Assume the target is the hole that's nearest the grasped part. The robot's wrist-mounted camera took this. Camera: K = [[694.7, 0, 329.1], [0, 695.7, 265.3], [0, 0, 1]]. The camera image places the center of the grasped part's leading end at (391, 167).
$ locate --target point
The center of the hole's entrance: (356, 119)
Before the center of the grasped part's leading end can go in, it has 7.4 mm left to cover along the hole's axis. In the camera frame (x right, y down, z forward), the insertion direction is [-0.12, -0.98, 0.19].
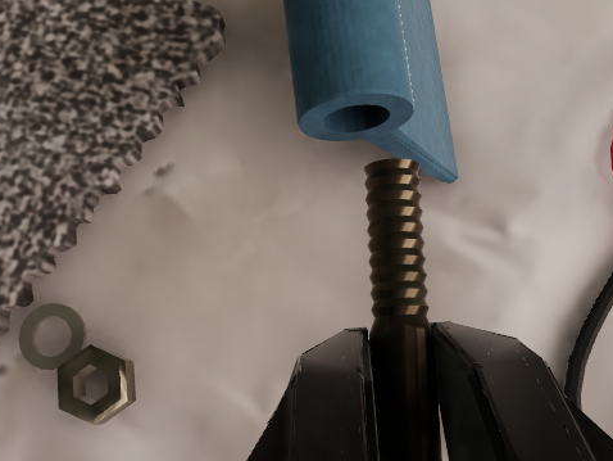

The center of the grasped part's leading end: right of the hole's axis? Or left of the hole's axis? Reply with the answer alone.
right
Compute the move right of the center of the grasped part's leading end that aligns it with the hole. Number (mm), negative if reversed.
-4.2
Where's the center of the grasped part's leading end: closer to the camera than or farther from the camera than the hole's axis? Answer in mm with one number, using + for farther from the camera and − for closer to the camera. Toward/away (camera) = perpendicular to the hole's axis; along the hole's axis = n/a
2.5
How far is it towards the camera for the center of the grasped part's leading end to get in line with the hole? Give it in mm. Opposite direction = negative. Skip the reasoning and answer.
2.5
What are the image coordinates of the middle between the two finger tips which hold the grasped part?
(398, 339)
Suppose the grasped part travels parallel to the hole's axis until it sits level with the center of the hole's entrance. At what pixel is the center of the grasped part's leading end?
(384, 121)
